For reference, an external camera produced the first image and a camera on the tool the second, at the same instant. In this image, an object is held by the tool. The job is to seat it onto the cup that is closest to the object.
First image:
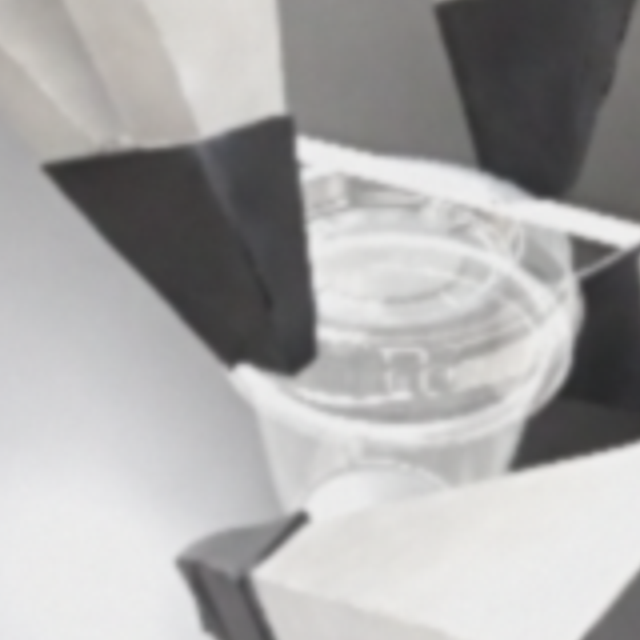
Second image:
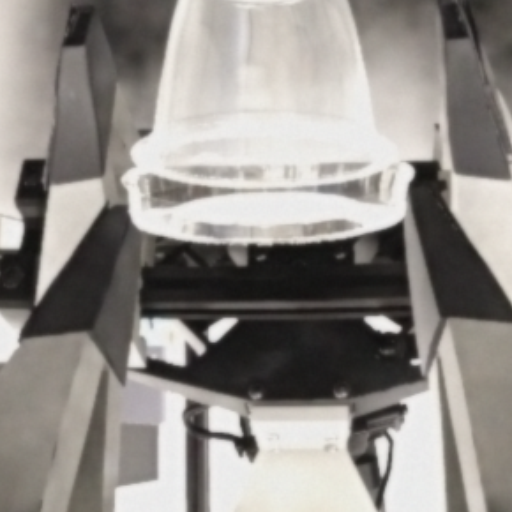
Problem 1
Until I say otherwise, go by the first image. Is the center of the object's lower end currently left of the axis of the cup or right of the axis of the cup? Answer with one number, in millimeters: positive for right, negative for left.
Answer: -1

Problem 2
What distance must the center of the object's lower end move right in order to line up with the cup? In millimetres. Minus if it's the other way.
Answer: 1

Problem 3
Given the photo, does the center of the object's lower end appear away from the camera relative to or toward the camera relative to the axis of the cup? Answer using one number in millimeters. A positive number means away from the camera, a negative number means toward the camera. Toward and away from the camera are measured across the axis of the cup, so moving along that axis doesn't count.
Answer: 2

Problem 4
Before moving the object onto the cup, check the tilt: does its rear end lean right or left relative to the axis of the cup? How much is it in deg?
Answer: 0 degrees

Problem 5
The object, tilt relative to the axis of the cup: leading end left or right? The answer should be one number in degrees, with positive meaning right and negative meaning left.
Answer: 0

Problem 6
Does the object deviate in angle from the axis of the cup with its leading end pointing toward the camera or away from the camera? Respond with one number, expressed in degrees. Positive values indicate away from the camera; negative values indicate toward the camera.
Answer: -1

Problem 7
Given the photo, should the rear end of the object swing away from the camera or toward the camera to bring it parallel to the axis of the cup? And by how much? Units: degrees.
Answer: toward, 1 degree
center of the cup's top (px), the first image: (394, 324)
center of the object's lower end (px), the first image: (385, 291)
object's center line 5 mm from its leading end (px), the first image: (387, 255)
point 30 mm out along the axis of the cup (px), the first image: (407, 84)
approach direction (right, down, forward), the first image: [0.02, 0.67, 0.74]
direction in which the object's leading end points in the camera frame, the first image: [0.01, 0.69, 0.72]
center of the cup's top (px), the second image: (264, 164)
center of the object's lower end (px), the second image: (267, 181)
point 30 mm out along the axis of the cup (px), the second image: (264, 345)
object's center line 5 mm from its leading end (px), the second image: (268, 211)
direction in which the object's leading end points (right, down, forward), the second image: [-0.02, -0.97, 0.24]
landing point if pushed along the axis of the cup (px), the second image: (267, 161)
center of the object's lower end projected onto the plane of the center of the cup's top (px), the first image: (384, 314)
